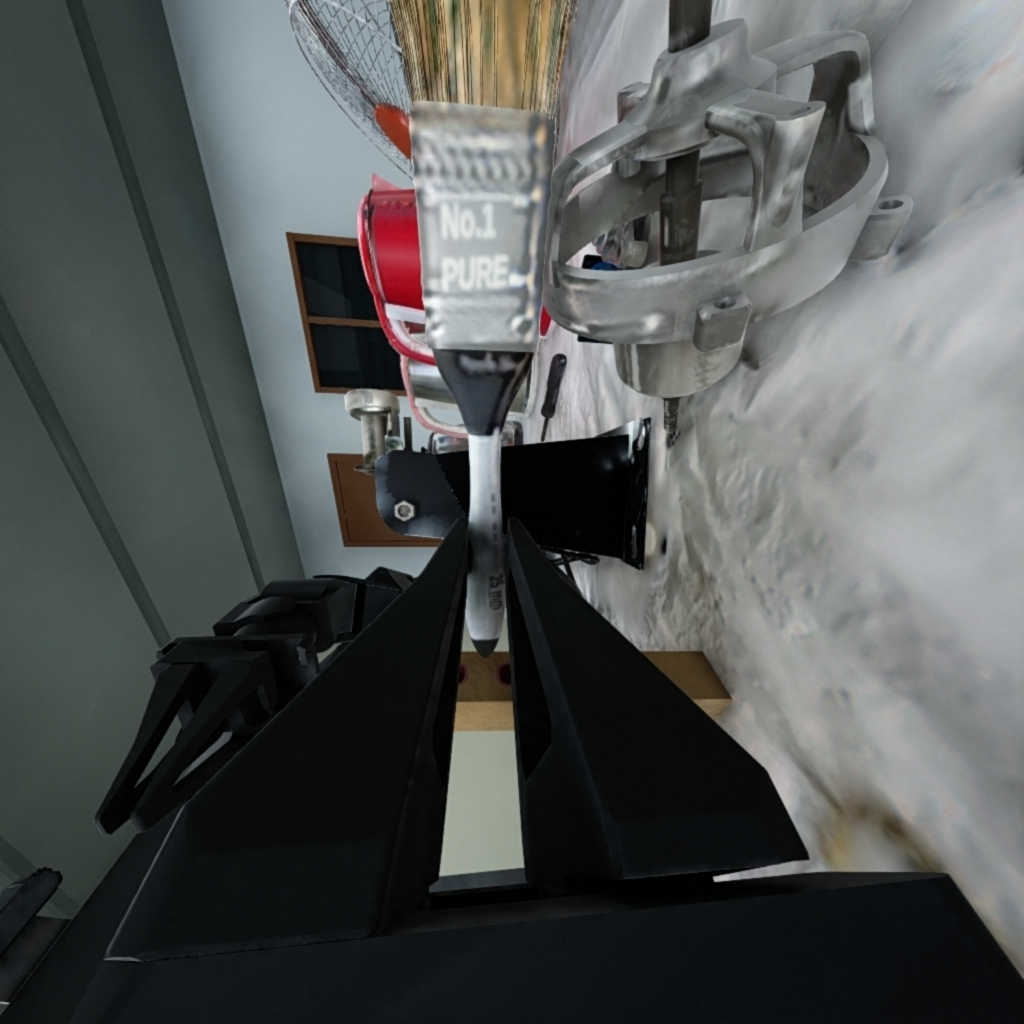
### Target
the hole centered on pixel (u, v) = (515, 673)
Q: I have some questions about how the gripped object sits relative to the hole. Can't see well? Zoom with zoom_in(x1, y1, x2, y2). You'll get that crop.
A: zoom_in(400, 530, 580, 710)
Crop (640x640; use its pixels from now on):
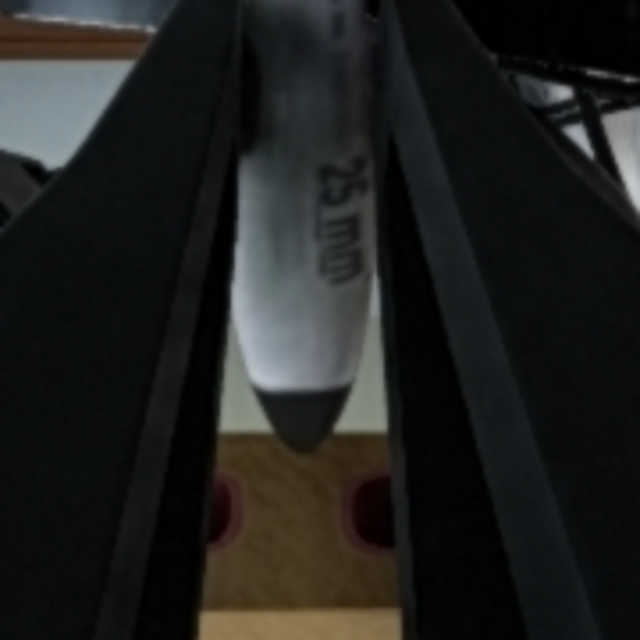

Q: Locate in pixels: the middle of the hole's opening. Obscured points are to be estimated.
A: (411, 510)

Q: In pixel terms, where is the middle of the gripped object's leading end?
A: (304, 441)

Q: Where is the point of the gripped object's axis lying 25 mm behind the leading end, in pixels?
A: (298, 287)

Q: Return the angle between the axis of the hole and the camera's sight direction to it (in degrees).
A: 33

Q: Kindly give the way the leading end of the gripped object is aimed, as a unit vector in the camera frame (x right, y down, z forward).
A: [-0.02, 0.86, 0.51]

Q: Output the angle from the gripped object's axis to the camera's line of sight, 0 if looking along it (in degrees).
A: 35

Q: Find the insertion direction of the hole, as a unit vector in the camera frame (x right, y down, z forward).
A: [-0.06, 0.86, 0.51]

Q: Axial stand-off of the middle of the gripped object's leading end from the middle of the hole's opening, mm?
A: 7.3 mm

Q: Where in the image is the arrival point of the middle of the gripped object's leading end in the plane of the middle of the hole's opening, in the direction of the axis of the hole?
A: (303, 480)

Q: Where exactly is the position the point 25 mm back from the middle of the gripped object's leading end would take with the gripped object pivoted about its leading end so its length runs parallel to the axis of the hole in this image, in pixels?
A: (308, 288)

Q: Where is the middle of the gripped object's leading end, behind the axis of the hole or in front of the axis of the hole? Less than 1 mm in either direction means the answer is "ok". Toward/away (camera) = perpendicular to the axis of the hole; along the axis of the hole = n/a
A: Behind

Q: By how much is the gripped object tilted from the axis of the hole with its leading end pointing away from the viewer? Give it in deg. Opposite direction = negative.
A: 0

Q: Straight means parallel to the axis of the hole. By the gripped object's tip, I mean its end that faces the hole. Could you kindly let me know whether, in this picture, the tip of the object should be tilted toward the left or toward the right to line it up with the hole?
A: The tip should be tilted toward the left.

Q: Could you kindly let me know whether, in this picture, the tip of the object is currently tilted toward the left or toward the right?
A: The tip is tilted toward the right.

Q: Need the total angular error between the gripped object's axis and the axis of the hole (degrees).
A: 2
